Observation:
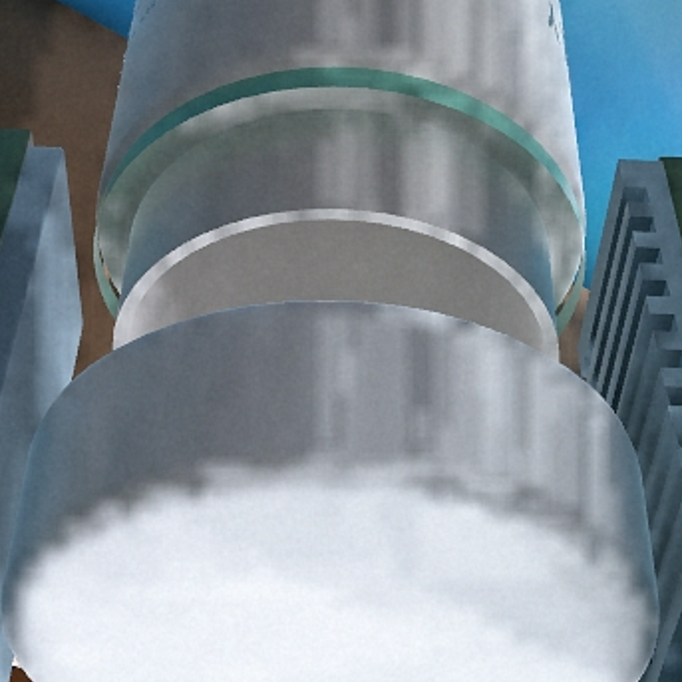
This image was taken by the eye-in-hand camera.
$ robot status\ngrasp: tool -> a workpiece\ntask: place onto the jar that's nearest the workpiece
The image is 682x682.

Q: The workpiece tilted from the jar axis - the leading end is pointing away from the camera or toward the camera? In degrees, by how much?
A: 1.2° toward
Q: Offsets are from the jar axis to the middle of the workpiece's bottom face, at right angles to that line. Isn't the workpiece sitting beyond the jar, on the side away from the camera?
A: No
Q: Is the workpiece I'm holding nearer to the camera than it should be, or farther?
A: It's nearer than it should be.
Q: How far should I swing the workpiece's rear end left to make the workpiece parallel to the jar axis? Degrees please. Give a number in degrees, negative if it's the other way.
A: 0.2
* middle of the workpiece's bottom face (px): [333, 487]
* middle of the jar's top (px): [335, 368]
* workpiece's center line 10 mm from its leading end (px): [330, 593]
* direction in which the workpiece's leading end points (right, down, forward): [0.02, -0.75, 0.66]
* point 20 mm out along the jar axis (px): [328, 545]
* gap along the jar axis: 19 mm
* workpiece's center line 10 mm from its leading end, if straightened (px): [329, 592]
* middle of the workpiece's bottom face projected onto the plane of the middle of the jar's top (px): [339, 316]
